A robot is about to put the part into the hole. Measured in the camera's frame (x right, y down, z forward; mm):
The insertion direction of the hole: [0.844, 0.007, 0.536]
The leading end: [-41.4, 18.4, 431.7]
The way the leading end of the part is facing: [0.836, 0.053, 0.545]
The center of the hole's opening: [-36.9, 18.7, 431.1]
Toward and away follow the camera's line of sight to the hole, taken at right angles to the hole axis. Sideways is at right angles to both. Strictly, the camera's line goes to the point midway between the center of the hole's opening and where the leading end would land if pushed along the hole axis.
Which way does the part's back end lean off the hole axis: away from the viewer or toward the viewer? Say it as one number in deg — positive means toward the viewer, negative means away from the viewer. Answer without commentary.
1
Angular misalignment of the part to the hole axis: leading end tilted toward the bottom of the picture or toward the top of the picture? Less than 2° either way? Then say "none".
Down
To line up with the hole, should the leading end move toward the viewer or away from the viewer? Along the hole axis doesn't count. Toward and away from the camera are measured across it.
Toward
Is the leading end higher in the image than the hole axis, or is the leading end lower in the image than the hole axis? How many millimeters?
0.4 mm higher
